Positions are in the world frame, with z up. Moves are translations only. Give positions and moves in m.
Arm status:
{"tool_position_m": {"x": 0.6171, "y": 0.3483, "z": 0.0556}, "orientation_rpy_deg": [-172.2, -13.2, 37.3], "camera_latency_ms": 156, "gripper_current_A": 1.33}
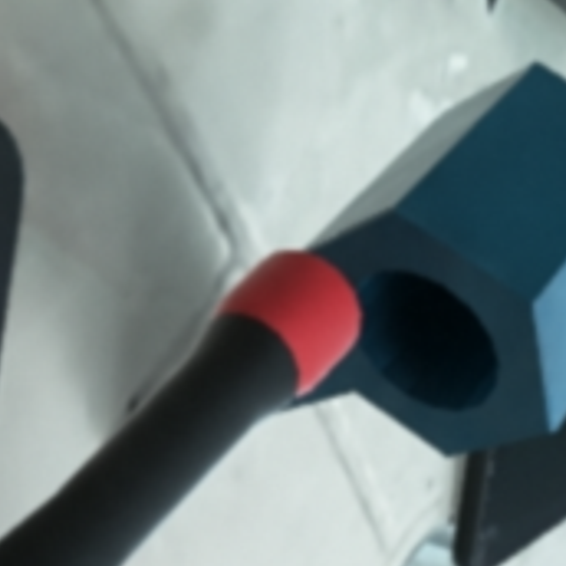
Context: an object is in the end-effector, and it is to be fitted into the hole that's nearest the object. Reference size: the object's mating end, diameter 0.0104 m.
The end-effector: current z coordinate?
0.0556
